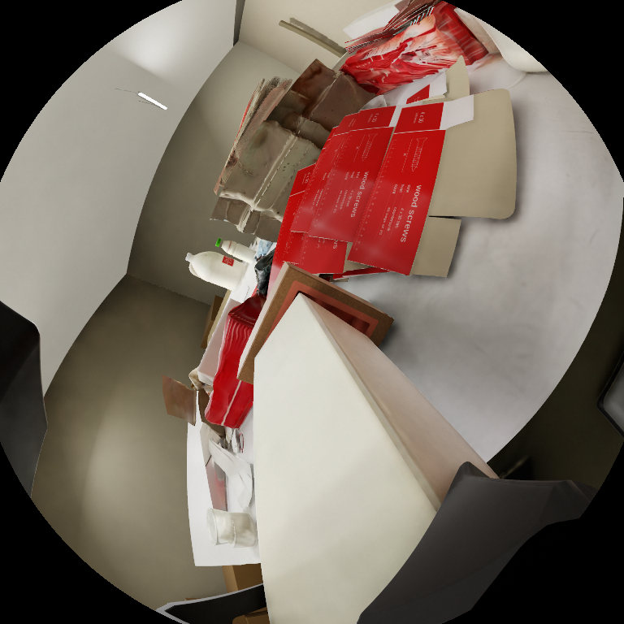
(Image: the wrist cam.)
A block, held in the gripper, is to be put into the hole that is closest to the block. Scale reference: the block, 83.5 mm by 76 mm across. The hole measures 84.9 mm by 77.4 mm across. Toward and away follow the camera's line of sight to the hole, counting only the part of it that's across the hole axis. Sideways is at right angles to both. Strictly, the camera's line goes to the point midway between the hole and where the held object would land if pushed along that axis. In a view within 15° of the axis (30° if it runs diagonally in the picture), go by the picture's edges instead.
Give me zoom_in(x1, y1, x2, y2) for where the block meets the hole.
zoom_in(80, 210, 450, 580)
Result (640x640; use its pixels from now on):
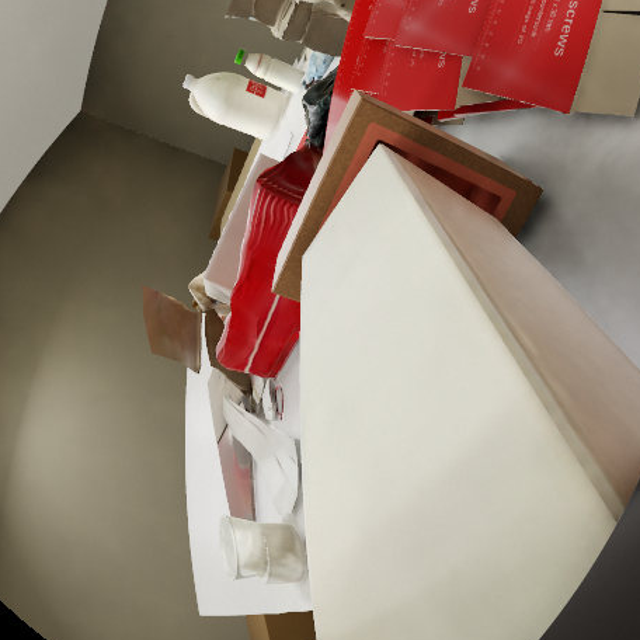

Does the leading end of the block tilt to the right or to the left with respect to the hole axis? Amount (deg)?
left, 1 deg

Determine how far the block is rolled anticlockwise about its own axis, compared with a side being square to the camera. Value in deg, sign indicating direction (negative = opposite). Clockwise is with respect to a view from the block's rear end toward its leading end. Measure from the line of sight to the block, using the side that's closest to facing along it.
33

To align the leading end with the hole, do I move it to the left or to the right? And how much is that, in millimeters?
right, 8.2 mm

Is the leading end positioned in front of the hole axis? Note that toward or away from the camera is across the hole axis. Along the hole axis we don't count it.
yes

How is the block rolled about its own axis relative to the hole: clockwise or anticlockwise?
clockwise

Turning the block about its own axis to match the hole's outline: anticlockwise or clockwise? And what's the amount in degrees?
anticlockwise, 8 deg
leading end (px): (402, 238)
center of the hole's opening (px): (413, 227)
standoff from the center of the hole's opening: 13.0 mm
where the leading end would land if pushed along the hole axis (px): (398, 228)
